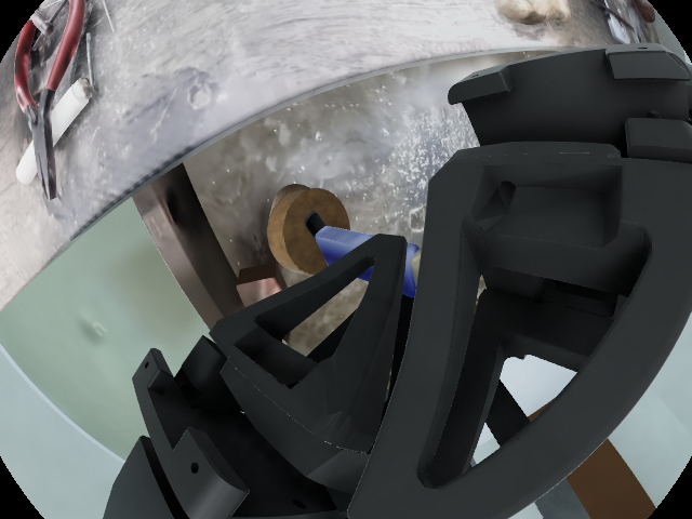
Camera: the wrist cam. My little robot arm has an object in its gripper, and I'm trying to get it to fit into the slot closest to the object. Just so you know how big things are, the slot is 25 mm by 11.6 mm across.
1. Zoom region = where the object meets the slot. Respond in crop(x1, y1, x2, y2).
crop(220, 140, 430, 350)
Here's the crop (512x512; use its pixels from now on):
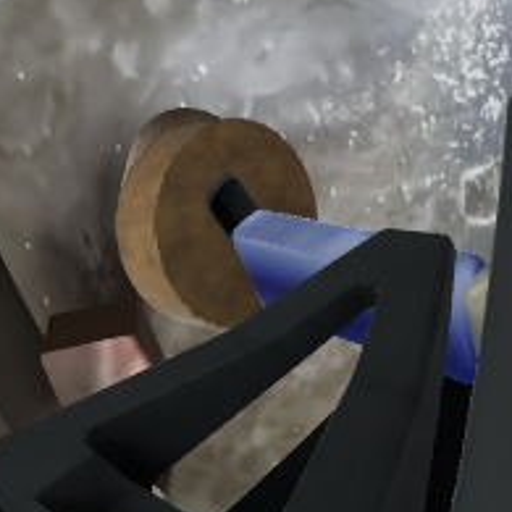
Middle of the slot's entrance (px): (244, 223)
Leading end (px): (259, 260)
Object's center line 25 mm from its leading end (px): (337, 283)
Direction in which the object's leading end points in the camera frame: [-0.68, -0.22, 0.69]
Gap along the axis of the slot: 20.2 mm
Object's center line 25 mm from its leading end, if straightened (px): (340, 264)
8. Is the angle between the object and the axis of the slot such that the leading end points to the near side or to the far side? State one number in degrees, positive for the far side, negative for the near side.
1
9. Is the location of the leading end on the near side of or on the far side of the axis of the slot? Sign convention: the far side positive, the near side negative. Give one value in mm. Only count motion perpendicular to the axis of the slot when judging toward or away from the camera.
-12.1
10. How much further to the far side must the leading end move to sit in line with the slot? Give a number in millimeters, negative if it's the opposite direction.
12.1
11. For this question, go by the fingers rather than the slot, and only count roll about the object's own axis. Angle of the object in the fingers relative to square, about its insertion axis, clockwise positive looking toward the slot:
+10°
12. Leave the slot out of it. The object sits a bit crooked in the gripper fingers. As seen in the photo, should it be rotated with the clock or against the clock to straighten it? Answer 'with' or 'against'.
against
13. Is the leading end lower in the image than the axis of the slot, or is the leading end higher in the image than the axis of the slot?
Lower
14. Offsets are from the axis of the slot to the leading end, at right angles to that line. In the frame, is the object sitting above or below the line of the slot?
Below
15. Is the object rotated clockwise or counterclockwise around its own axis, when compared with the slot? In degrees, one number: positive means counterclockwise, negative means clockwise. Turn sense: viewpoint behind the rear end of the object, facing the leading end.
-8
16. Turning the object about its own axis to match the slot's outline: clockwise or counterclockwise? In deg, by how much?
Counterclockwise, 8°
